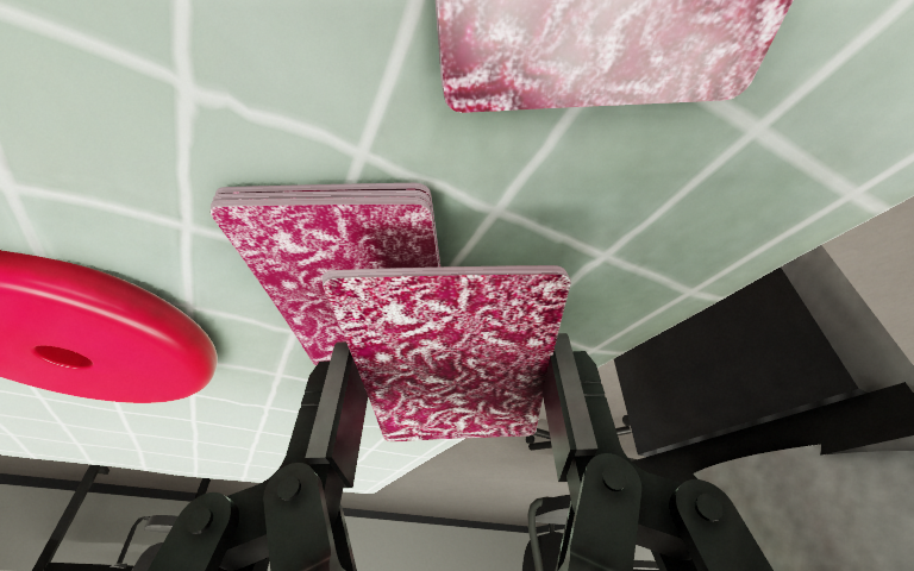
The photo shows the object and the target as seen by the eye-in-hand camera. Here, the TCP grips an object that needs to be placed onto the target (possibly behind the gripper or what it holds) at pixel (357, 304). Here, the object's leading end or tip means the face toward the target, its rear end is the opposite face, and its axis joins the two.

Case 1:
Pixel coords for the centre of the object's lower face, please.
(452, 367)
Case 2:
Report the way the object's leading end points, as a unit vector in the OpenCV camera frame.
[0.00, -0.72, 0.70]
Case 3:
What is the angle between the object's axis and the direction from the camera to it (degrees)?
57.4
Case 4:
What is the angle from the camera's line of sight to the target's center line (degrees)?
55.9
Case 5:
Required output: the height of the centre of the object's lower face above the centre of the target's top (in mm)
21.1
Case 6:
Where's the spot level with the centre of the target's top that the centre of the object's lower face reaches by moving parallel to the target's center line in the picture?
(454, 311)
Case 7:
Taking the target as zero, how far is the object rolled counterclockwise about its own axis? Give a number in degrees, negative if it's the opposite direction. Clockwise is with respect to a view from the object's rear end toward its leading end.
0.0
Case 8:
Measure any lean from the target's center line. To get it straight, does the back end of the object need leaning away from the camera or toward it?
Away from the camera
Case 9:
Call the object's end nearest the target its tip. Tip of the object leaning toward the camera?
No
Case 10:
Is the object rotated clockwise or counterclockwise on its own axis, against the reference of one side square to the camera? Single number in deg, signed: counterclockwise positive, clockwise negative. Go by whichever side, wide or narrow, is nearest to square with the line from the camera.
3.3
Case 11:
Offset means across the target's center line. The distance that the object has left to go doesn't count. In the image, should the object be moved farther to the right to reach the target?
No
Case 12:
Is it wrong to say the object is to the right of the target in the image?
No
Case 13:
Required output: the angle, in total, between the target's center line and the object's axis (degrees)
6.2
